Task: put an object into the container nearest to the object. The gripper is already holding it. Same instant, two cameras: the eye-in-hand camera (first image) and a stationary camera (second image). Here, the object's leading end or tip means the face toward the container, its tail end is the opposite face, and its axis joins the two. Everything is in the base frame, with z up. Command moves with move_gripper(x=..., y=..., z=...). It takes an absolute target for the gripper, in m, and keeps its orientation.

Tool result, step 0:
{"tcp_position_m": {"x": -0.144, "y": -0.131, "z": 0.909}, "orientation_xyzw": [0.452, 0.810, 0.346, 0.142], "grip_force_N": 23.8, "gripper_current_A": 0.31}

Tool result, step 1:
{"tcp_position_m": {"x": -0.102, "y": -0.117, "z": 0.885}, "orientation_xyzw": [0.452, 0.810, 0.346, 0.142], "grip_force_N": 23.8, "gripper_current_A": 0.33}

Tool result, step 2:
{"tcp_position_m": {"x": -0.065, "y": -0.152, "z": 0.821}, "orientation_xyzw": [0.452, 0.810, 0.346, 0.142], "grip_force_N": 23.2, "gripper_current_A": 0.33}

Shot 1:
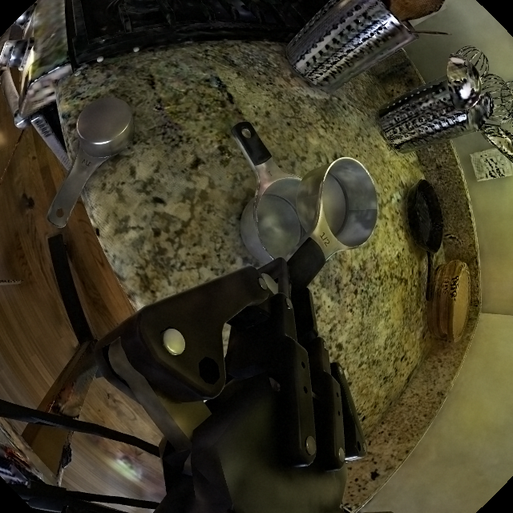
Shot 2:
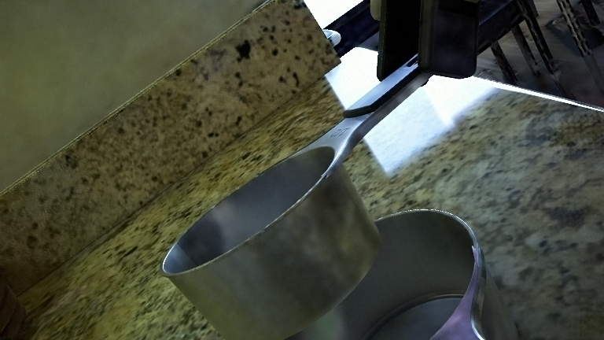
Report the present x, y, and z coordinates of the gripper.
{"x": -0.065, "y": -0.152, "z": 0.821}
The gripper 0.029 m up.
move_gripper(x=-0.065, y=-0.152, z=0.850)
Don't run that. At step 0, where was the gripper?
{"x": -0.144, "y": -0.131, "z": 0.909}
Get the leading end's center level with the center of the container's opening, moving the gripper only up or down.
move_gripper(x=-0.065, y=-0.152, z=0.800)
